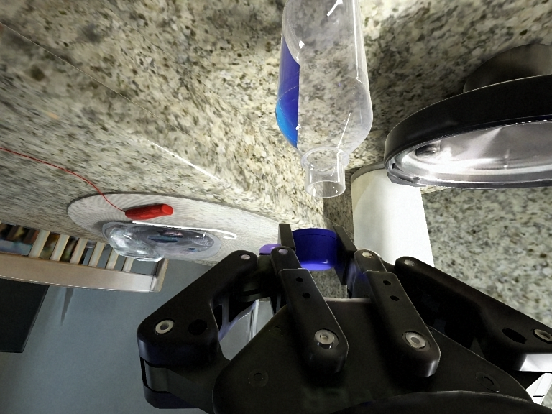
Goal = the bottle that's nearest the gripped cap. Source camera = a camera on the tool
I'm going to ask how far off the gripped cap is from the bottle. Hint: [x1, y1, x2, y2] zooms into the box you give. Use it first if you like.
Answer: [240, 170, 380, 310]
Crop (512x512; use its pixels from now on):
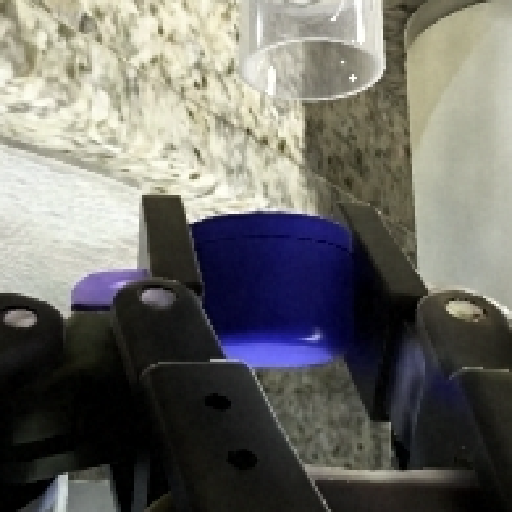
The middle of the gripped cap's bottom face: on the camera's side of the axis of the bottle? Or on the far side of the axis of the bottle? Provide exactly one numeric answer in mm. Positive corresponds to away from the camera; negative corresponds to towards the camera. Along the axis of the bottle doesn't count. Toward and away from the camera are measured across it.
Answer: 6.7
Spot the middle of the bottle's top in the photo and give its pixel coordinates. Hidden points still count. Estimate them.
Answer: [310, 70]
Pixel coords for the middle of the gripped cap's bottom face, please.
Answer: [262, 237]
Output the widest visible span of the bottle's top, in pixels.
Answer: 146 px
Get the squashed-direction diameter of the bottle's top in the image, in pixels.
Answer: 66 px
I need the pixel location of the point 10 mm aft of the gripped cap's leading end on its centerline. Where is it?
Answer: [263, 295]
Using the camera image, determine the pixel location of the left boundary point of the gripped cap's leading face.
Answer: [175, 239]
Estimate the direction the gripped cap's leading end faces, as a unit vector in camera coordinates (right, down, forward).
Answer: [0.03, -0.92, 0.38]
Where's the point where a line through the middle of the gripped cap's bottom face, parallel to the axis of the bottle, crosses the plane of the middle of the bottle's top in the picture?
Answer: [262, 87]
